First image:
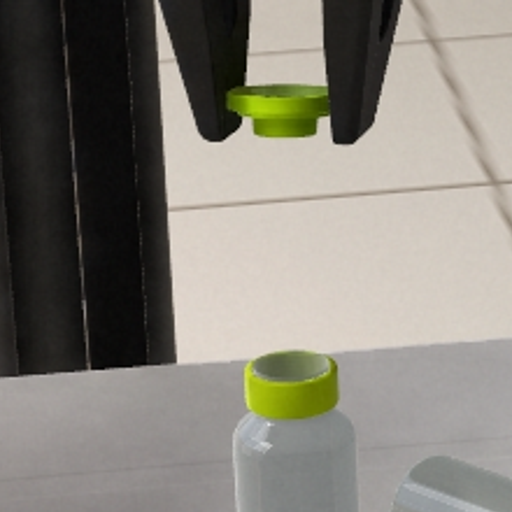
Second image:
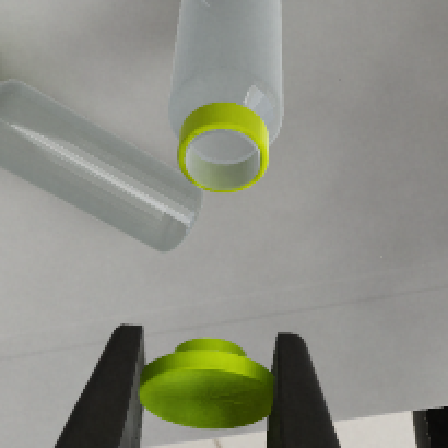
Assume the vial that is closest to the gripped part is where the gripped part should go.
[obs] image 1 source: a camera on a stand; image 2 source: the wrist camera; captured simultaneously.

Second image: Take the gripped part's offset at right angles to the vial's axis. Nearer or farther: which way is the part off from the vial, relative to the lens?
Farther

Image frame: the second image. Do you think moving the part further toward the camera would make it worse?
No

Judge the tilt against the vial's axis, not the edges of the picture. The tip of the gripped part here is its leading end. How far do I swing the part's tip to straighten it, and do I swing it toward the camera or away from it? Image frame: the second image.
11.1°, away from the camera

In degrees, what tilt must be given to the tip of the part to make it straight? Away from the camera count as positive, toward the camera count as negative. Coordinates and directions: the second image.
+11.1°
